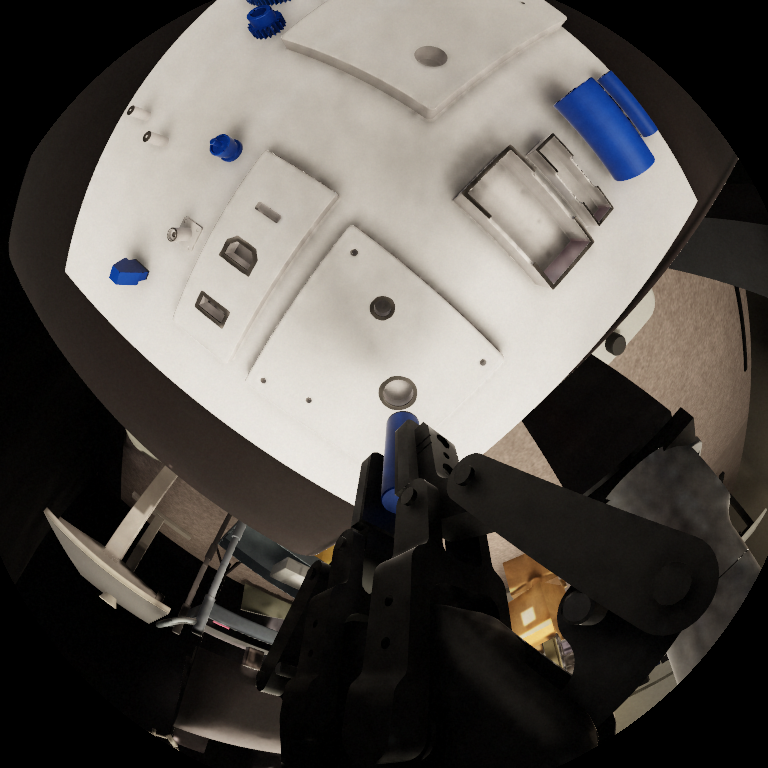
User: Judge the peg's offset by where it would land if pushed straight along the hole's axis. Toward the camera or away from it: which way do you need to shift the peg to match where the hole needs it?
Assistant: Toward

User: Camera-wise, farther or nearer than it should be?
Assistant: Farther

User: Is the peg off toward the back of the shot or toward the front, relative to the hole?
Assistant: Toward the back

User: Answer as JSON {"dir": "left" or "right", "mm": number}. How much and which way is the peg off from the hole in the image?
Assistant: {"dir": "right", "mm": 1.7}
